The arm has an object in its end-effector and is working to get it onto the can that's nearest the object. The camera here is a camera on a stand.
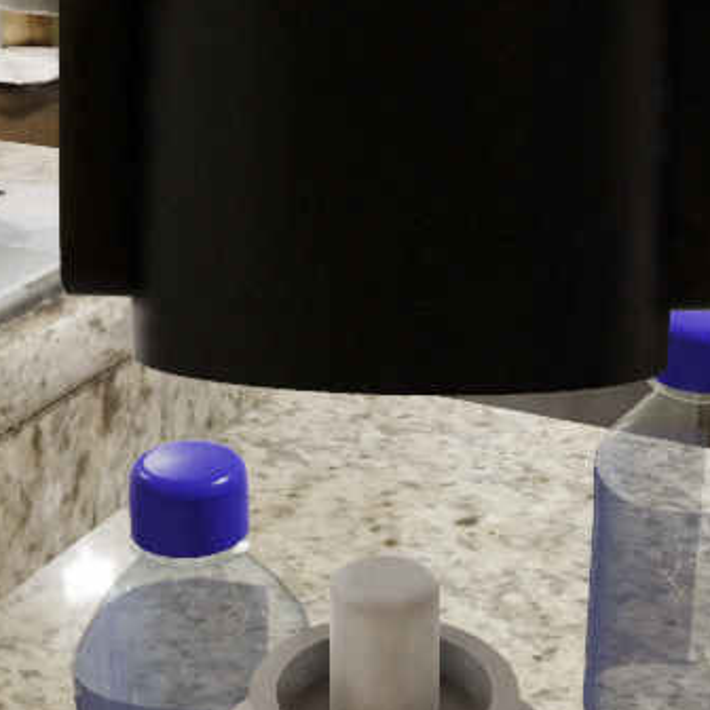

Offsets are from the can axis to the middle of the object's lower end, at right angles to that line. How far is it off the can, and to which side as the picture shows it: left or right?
1 mm to the right
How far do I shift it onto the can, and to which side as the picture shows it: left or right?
1 mm to the left
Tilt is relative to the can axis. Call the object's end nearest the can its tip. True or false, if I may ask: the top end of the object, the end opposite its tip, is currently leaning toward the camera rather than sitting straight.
False
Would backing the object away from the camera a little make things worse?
No
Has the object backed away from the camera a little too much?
No
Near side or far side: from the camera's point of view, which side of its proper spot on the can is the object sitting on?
Near side
